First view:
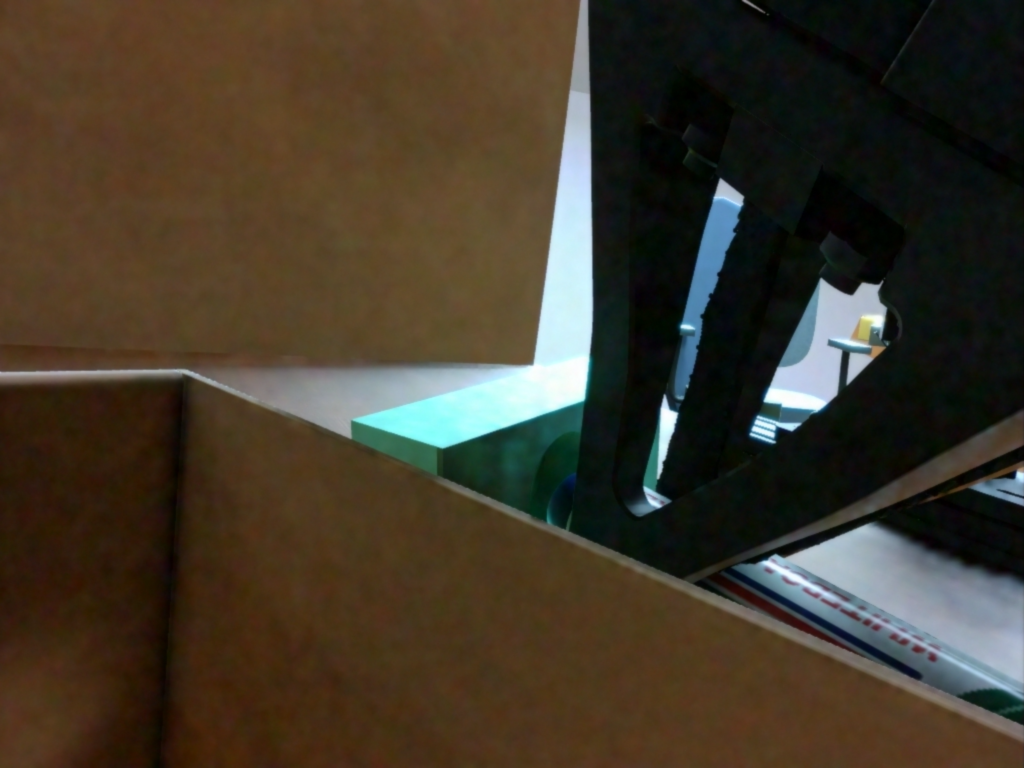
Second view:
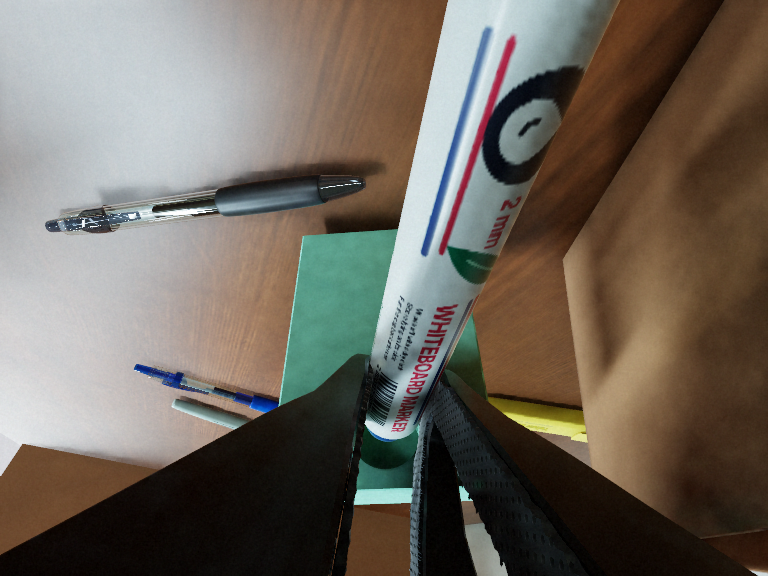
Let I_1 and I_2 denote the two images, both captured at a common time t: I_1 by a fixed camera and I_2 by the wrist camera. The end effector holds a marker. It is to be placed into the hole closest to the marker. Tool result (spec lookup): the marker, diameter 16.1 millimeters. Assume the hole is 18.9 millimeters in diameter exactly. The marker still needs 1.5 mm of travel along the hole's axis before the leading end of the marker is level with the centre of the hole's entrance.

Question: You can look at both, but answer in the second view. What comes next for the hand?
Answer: Swing the marker's back end 13° left, pivoting on its leading end. Move the marker 0.002 m to the near side. Then push it straight in.
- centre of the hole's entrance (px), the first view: (565, 485)
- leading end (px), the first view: (570, 502)
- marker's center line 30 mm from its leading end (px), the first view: (708, 583)
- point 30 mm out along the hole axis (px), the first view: (728, 536)
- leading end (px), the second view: (386, 421)
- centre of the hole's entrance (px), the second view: (385, 432)
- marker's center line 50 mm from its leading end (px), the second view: (424, 310)
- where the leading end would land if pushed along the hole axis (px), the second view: (386, 423)
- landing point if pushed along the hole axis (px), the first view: (563, 500)
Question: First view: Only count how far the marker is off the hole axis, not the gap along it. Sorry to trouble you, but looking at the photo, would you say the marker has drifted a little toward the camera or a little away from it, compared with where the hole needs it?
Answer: away
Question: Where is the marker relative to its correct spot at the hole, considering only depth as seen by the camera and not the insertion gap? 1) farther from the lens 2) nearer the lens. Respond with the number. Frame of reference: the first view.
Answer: 1
